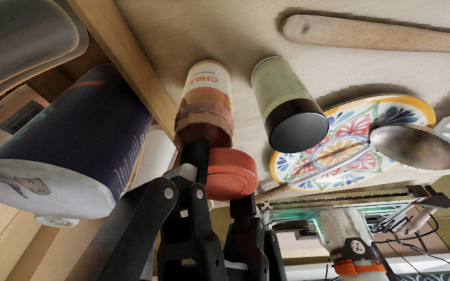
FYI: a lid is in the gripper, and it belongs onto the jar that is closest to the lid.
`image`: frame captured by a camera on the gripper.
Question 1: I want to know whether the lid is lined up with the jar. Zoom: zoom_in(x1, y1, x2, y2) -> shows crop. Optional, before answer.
zoom_in(150, 50, 310, 210)
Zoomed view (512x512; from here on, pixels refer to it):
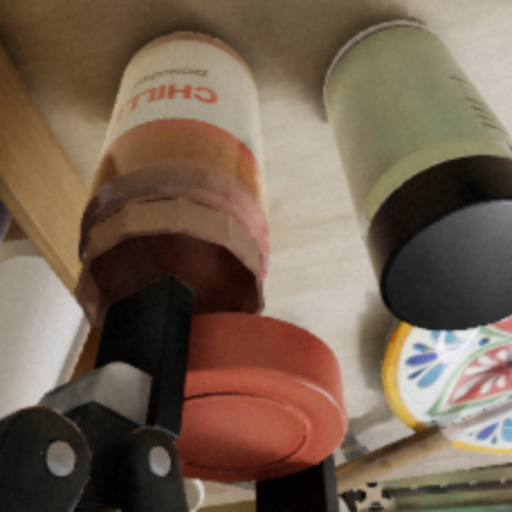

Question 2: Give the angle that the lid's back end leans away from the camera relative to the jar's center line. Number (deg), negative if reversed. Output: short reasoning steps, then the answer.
If it were straight, the lid would be seen about 56° from end-on
It's seen about 57° from end-on
Its back end leans 57 - 56 = 1° away from the camera, so its leading end points towards the camera
So: 1

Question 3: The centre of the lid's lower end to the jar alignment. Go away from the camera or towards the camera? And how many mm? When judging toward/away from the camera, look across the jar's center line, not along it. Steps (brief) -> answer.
Leading end at (231, 382), jar at (171, 300)
Gap along the axis ≈ 18.1 mm
Pushed straight on, it lands at (229, 327)
Its miss has a component of 26.2 px away from the camera
Scale that way ≈ 2.47 px/mm
Offset = 26.2 / 2.47 = 10.6 mm
So: towards, 10.6 mm
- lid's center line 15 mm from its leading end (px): (230, 436)
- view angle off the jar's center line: 47°
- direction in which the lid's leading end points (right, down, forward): [0.00, -0.74, 0.68]
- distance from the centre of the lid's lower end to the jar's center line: 19.0 mm
